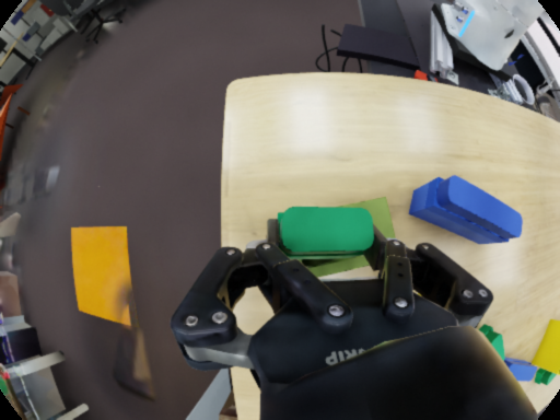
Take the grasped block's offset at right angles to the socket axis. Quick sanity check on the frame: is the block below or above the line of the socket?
Above
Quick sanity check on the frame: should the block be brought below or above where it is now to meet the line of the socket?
Below
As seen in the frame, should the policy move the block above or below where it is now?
Below
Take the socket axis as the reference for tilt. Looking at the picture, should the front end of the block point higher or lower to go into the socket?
higher
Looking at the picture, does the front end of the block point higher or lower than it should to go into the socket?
lower
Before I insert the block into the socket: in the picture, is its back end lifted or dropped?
Lifted
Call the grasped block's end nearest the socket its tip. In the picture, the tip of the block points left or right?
left
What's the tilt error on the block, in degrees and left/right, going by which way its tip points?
7° left
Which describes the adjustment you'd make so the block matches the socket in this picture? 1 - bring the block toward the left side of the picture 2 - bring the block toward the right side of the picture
2
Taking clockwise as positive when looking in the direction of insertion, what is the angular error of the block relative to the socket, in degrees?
11°
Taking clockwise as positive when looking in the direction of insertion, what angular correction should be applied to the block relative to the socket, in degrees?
-11°
